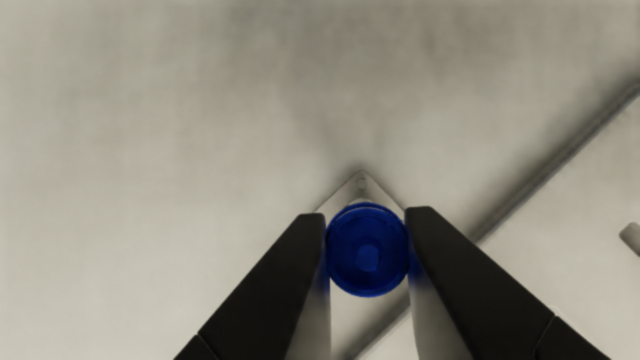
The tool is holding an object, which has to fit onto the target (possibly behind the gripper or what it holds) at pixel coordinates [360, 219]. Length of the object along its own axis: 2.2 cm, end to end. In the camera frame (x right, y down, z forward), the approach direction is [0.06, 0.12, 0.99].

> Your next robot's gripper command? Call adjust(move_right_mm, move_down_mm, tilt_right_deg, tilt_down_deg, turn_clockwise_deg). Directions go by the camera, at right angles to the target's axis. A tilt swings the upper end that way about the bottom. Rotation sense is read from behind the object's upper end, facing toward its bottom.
adjust(-0.8, -5.1, 0, -6, 0)
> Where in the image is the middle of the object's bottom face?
(365, 244)
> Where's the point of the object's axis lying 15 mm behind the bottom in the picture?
(367, 253)
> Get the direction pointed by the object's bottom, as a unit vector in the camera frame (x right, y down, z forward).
[0.06, 0.01, 1.00]
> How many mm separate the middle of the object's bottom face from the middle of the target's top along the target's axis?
Can't tell exactly from nearly end-on: roughly 11 to 24 mm. A look from the side would help.
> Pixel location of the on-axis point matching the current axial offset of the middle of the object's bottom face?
(360, 214)
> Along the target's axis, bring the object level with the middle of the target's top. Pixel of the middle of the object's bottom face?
(365, 245)
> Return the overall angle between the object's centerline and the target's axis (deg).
6°
